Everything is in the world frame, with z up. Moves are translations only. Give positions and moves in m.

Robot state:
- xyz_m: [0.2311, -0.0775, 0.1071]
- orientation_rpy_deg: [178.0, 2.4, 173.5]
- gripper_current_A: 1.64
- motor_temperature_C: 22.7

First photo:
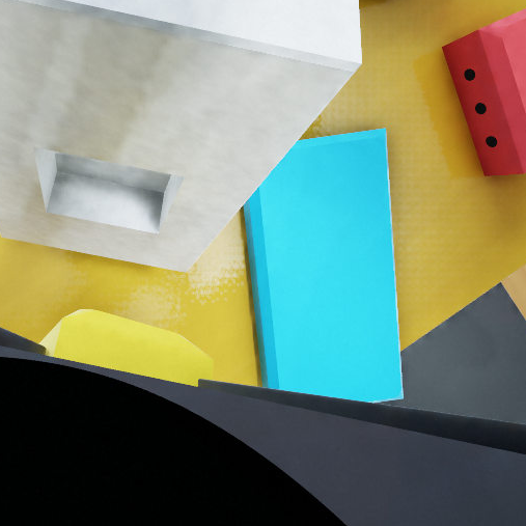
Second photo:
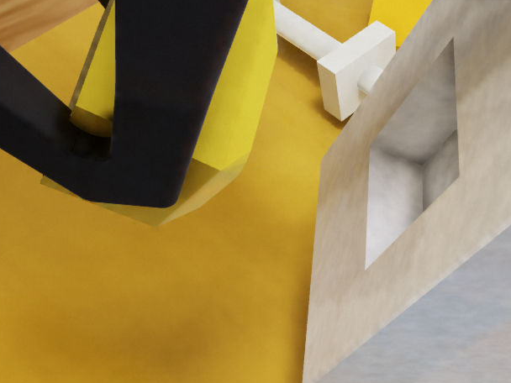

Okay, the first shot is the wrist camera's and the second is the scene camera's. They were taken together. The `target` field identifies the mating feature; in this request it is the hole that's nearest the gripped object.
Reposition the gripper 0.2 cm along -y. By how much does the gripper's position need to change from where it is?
[0.0000, -0.0020, 0.0000]
